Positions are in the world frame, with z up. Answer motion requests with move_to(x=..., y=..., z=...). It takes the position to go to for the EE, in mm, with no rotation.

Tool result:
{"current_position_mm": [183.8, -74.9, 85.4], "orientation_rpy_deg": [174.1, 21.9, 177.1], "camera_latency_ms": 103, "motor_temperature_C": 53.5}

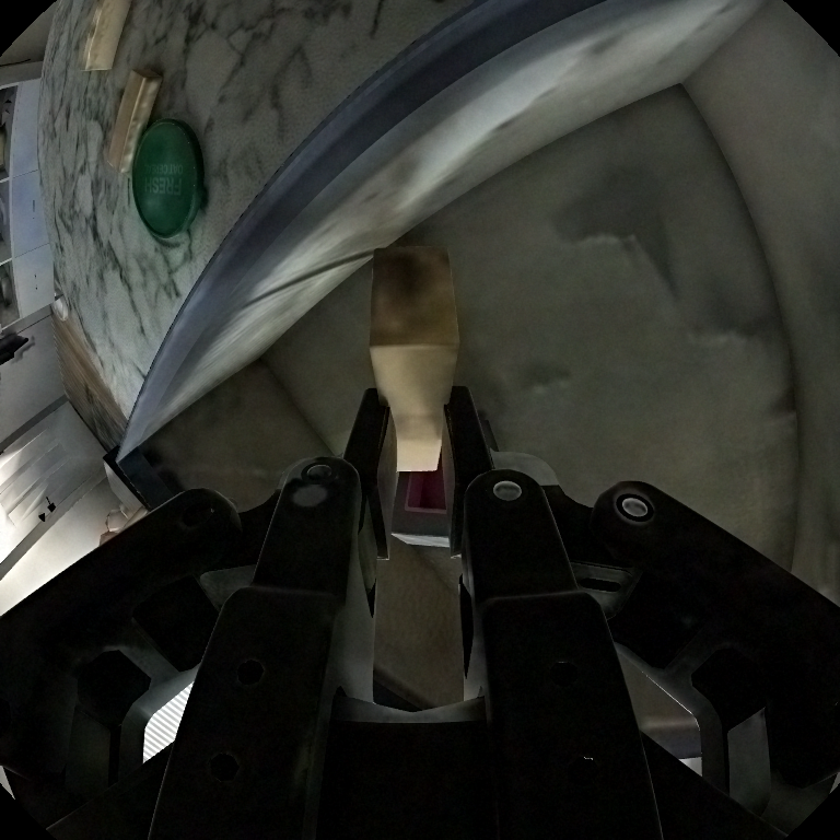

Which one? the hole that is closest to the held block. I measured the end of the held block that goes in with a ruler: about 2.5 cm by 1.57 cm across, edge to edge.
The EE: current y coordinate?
-74.9 mm
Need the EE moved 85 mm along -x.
move_to(x=98.8, y=-74.9, z=85.4)
